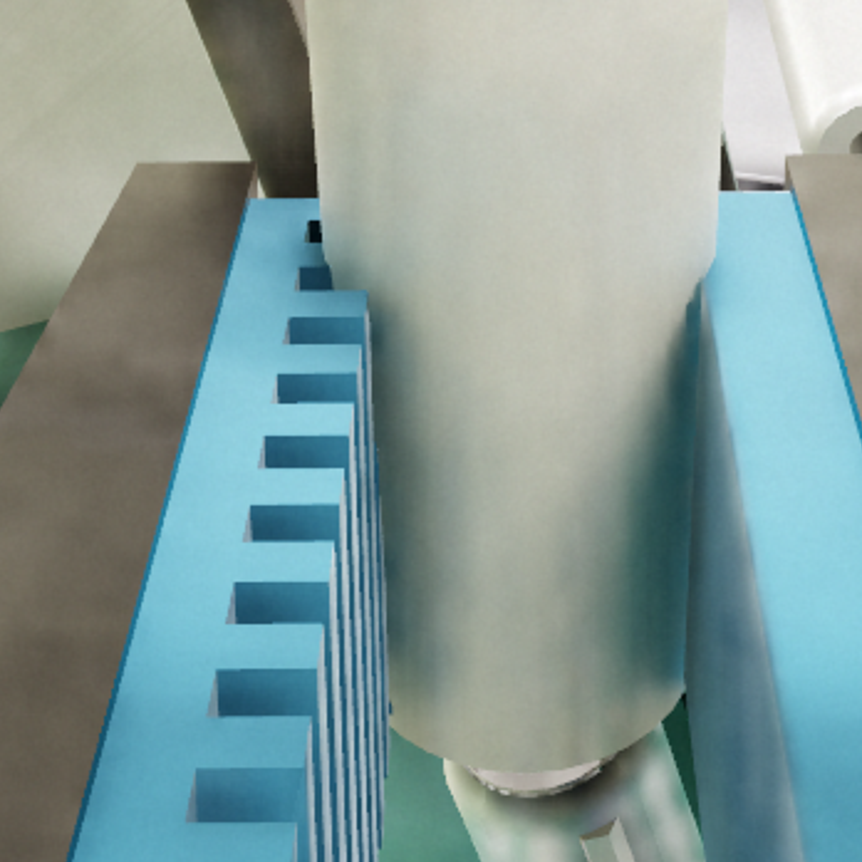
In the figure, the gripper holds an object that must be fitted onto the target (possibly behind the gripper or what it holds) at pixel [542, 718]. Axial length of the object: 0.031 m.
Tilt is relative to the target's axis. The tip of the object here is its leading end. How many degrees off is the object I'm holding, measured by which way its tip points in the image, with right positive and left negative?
-13°
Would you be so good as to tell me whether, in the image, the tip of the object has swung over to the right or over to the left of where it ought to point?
It has swung 13° over to the left.
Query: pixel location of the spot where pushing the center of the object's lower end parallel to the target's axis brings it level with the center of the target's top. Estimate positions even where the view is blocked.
(551, 722)
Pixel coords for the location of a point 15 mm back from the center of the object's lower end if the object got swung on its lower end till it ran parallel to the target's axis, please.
(398, 321)
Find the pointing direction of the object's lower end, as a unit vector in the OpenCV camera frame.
[0.01, 0.72, 0.69]
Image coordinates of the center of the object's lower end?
(523, 650)
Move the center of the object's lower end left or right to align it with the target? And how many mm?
0 mm
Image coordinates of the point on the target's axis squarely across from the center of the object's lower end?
(514, 646)
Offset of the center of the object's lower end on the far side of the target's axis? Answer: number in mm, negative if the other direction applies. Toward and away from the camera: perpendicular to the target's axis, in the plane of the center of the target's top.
0
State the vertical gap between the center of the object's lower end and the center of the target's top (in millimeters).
4
